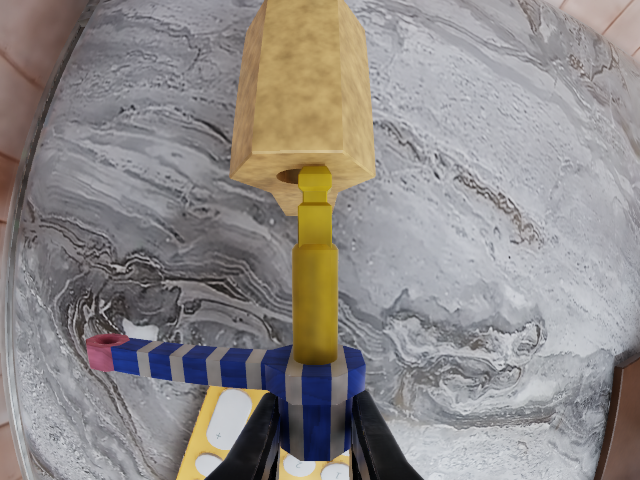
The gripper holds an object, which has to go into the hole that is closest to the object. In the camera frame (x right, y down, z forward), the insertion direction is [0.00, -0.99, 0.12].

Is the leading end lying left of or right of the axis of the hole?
Right
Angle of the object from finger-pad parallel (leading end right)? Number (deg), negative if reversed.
-1
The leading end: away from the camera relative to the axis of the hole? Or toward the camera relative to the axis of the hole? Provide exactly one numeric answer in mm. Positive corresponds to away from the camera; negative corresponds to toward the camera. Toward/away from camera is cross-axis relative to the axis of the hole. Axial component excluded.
-10.3
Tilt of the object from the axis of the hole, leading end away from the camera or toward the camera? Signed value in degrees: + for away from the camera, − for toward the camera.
-7
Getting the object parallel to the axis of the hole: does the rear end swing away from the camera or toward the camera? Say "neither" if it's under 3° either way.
Toward
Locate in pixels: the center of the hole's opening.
(301, 177)
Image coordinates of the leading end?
(315, 168)
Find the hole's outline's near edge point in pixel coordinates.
(301, 168)
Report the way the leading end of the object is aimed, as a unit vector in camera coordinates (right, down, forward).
[0.00, -1.00, 0.00]
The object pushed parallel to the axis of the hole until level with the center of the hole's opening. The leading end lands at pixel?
(315, 165)
